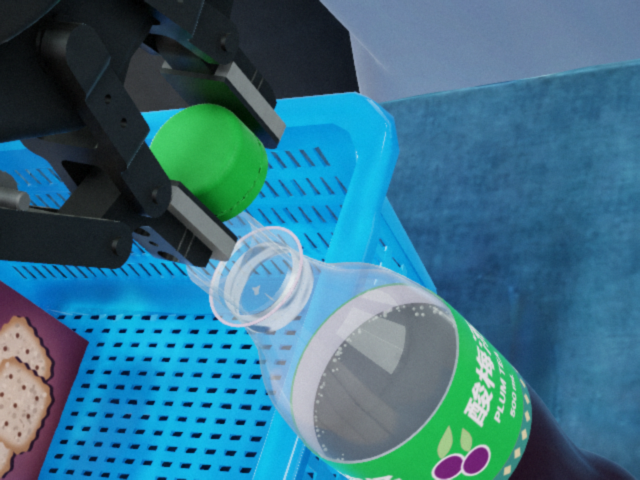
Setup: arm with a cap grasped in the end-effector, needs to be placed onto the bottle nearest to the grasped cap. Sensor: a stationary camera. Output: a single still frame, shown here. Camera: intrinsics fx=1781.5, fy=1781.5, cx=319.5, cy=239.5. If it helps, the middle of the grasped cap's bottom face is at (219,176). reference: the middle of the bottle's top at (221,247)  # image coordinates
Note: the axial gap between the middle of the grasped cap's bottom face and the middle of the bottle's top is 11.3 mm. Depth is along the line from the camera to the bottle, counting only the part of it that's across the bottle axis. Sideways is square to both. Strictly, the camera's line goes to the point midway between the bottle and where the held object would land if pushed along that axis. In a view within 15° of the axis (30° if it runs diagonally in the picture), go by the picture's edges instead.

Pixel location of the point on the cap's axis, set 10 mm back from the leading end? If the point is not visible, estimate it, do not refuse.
(202,159)
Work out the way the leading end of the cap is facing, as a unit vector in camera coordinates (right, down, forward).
[0.42, 0.44, 0.79]
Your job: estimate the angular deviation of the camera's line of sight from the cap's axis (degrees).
41.1
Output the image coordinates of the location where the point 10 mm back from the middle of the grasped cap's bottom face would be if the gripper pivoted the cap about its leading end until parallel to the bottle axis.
(198,158)
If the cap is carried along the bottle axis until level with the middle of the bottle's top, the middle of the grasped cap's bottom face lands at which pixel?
(243,197)
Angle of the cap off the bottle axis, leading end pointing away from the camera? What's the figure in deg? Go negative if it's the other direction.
10.6
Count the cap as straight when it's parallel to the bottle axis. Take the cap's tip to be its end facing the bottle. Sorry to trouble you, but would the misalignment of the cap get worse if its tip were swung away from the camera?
Yes
